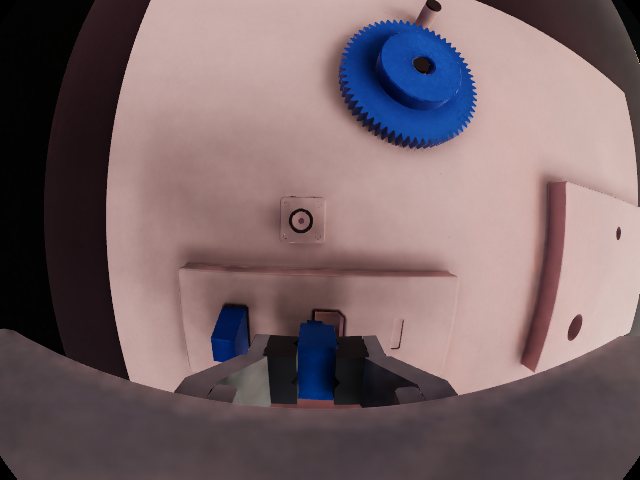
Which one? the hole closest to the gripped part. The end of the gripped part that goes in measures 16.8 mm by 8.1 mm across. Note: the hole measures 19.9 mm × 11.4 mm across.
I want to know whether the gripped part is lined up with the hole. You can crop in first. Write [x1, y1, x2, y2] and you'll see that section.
[270, 300, 370, 400]
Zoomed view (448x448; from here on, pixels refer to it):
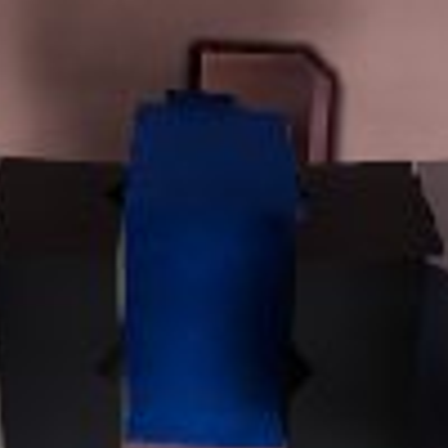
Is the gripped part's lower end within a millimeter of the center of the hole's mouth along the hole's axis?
Yes
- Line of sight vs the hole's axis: 26°
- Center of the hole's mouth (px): (262, 157)
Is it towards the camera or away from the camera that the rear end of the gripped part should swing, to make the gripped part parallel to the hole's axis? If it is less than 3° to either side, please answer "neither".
neither
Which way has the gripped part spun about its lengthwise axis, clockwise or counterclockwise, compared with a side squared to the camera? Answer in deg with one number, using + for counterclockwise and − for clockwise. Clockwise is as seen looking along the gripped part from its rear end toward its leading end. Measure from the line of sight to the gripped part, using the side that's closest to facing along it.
-3
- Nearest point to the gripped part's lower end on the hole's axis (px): (262, 157)
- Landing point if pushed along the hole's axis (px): (205, 174)
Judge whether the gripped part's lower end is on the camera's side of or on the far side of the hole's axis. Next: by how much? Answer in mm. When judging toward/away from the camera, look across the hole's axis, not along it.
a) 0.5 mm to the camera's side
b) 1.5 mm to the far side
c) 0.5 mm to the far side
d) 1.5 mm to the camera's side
b
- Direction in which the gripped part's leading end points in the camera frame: [-0.01, -0.11, 0.99]
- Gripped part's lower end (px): (205, 175)
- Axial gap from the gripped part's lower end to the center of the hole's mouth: 0.2 mm
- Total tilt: 1°
